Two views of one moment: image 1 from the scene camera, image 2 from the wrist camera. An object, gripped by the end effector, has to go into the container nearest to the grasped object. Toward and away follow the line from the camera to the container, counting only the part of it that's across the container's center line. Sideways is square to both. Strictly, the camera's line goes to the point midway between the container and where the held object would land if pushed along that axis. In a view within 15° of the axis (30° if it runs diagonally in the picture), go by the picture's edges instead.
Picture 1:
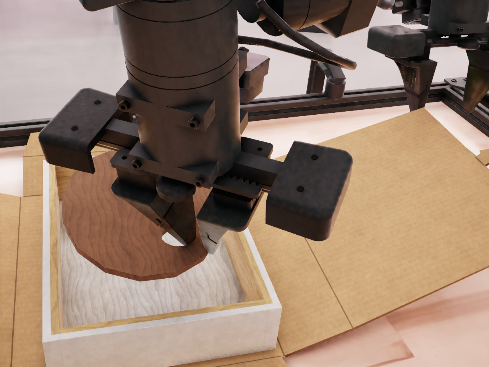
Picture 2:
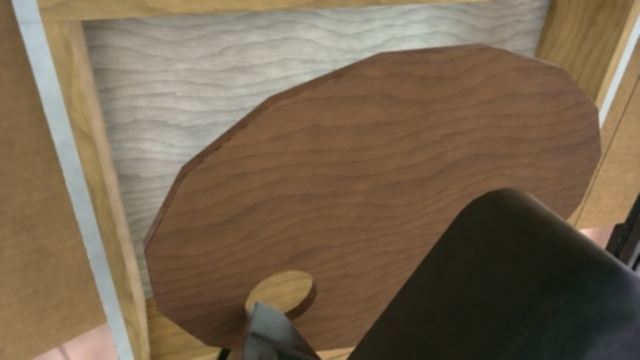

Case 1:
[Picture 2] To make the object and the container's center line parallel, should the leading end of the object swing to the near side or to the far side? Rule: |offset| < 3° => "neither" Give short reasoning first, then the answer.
If it were straight, the object would be seen about 49° from end-on
It's seen about 49° from end-on
Its back end leans 49 - 49 = 0°
So: neither
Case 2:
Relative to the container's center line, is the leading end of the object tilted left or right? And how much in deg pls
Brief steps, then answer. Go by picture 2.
Leading end at (403, 214)
10 mm back along its center line: (419, 232)
If it were straight, that would be at (418, 233)
The difference has a component of 0.6 px right
At about 3.14 px/mm, that's 0.6 / 3.14 = 0.2 mm
Its back end leans asin(0.2 / 10) = 1° that way, so its leading end points left
So: 1° left
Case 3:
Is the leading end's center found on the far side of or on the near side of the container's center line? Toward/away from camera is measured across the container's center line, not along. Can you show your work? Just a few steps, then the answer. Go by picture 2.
Picture 2: leading end at (403, 214), container at (385, 188)
Picture 1: leading end at (141, 206), container at (146, 224)
Let g be the gap along the axis, d the offset away from picture 2's camera, and s the offset to the right in picture 2
s ≈ -1.2 mm
In picture 2 it looks 10.4 mm out along the axis: 0.71 g + 0.71 d = 10.4
In picture 1 it looks -3.4 mm across the axis (right is positive): 0.7 d - 0.71 s = -3.4
Solving: g = 20.7 mm, d = -6.1 mm
So: near side
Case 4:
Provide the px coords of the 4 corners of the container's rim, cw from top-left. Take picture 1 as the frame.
(54, 164), (206, 153), (264, 299), (58, 328)
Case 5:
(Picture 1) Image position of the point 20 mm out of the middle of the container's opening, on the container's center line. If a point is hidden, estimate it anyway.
(146, 203)
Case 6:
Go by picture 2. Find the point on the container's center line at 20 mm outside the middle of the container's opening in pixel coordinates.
(412, 220)
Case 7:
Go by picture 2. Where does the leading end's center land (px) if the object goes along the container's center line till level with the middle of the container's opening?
(375, 182)
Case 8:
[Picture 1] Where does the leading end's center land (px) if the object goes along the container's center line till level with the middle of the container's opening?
(142, 228)
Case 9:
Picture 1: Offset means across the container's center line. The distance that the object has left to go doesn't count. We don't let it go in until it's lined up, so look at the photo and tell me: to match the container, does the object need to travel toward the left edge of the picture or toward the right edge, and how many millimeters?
Toward the right edge, 3.4 mm
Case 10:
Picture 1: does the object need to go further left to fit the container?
no
